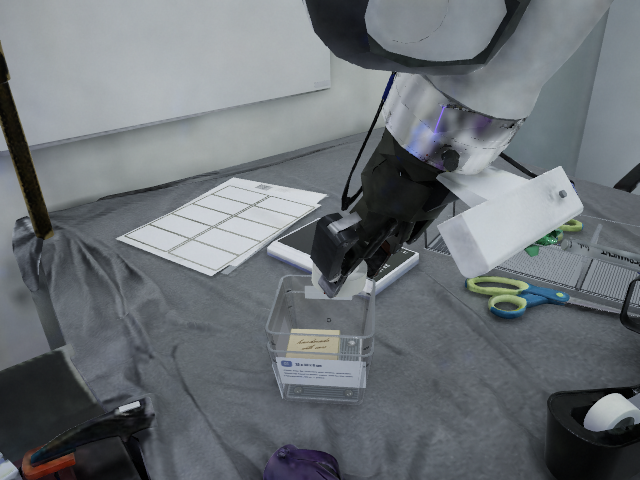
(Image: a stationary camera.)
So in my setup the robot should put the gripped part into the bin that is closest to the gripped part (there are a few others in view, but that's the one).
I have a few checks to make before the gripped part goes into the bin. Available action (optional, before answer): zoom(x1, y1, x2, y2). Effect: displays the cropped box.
zoom(170, 140, 430, 400)
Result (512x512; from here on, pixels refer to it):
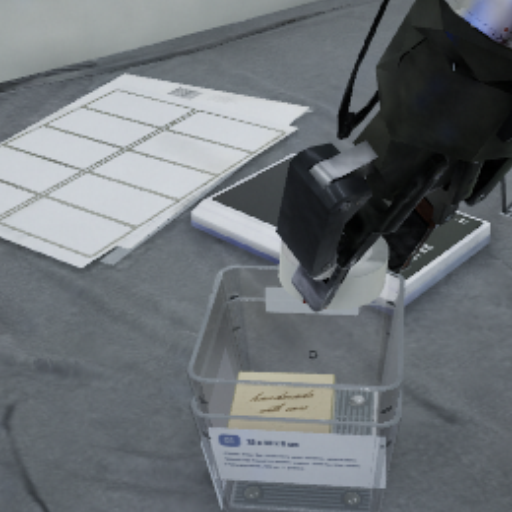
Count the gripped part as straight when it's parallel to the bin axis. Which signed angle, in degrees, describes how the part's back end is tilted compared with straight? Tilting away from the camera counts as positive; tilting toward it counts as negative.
-3°
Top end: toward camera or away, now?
toward
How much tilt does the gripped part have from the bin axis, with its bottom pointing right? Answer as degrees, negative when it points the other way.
-5
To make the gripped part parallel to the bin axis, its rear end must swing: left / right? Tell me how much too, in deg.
Left, 5 deg
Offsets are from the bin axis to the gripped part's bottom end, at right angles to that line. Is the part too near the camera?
No
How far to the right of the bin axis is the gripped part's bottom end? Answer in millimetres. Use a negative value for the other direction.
15.0
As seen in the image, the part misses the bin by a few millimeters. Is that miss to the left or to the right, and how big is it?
To the right, 15.0 mm
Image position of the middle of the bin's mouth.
(302, 321)
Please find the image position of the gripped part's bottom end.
(331, 277)
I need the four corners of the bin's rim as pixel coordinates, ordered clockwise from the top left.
(224, 267), (400, 273), (397, 387), (189, 377)
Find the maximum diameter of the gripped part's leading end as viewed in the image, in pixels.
106 px
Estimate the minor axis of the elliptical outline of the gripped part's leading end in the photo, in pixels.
62 px
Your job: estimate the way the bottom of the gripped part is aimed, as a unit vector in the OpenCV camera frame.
[-0.06, 0.85, 0.52]
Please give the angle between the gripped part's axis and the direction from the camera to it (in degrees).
55 deg
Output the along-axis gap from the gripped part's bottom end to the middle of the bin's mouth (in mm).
16.1 mm
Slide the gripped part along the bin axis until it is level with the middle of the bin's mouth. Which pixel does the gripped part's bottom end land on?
(332, 304)
